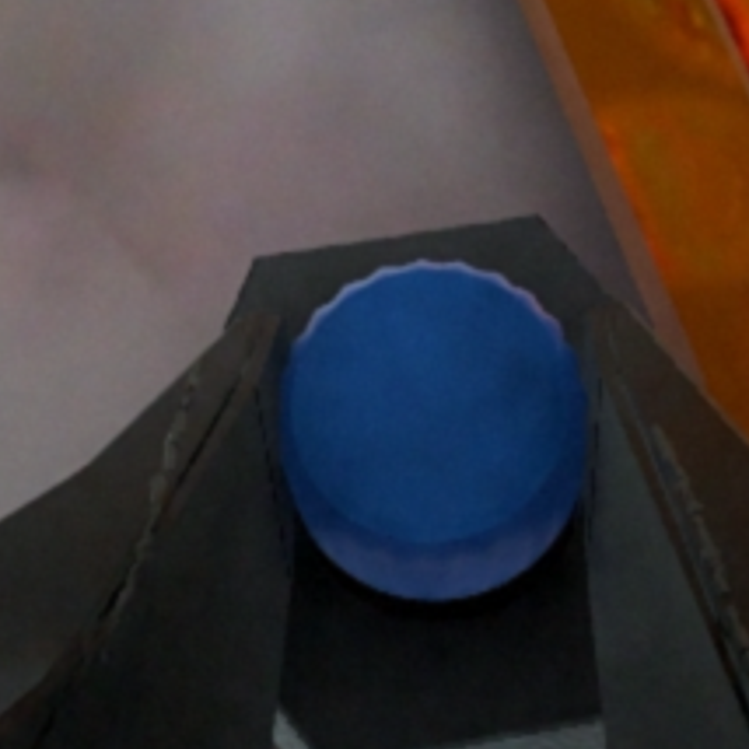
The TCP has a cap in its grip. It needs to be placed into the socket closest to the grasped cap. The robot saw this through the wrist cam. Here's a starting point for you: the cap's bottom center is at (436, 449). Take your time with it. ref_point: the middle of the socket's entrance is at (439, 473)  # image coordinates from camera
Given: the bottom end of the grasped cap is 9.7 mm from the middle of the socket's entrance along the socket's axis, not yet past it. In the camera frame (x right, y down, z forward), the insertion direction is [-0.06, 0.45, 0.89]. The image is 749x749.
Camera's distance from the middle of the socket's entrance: 16.4 cm
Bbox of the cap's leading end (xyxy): [287, 307, 583, 599]

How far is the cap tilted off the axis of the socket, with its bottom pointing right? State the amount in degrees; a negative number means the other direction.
3.3
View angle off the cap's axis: 14.3°
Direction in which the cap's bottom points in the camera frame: [-0.01, 0.43, 0.90]
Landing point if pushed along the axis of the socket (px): (433, 484)

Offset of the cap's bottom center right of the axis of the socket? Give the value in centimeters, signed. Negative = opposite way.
-0.05
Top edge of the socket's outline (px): (441, 334)
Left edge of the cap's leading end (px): (287, 448)
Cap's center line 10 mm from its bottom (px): (431, 412)

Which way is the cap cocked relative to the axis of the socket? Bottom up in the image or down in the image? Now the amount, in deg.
Up, 1.5°
